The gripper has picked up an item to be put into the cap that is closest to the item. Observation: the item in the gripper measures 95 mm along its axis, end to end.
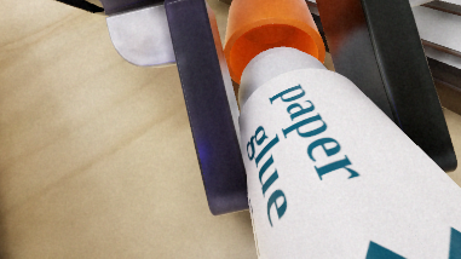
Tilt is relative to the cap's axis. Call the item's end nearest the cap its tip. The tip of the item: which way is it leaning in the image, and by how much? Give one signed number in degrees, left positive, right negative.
10.6°
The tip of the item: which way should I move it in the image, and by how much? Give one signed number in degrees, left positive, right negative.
-10.6°
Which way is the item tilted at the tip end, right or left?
Left
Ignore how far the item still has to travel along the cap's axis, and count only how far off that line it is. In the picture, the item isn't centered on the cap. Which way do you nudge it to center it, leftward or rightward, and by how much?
Leftward, 1 mm
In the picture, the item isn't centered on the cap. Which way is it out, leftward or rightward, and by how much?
Rightward, 1 mm
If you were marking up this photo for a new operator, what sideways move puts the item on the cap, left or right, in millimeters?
Left, 1 mm
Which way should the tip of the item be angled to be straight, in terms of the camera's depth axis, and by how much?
Toward the camera, 14.1°
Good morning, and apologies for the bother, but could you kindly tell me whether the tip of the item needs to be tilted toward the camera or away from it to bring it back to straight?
Toward
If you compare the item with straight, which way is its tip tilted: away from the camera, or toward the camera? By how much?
Away from the camera, 14.1 degrees
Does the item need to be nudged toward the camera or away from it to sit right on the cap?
Toward it
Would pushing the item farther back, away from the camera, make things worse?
Yes
